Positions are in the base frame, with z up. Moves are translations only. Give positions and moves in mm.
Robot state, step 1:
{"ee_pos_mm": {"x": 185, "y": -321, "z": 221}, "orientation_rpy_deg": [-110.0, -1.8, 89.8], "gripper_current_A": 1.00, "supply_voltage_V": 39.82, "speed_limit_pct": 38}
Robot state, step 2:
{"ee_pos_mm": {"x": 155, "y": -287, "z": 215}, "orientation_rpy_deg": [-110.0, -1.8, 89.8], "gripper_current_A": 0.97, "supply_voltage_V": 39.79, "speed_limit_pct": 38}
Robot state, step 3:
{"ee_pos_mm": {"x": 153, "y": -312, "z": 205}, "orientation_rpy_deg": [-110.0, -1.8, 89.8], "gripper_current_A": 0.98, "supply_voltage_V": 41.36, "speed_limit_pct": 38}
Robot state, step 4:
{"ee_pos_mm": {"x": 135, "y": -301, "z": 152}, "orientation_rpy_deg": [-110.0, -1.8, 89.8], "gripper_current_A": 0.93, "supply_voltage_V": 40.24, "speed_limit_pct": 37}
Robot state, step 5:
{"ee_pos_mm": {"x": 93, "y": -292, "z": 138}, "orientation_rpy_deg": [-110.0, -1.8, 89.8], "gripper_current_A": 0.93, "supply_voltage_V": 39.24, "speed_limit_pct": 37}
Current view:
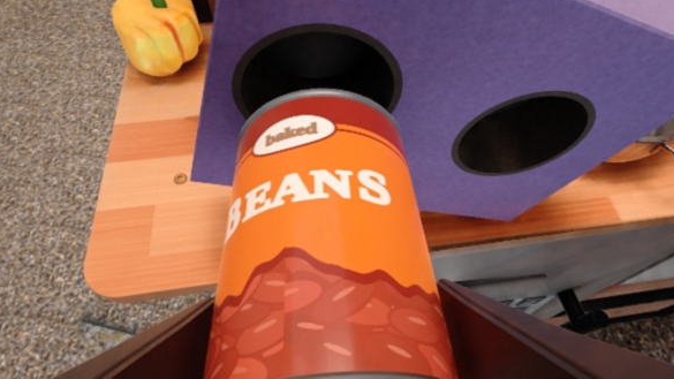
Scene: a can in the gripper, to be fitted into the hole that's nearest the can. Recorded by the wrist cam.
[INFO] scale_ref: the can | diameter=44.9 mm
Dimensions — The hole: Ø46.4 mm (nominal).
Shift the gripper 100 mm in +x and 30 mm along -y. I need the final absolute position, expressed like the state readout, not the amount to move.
{"x": 193, "y": -322, "z": 138}
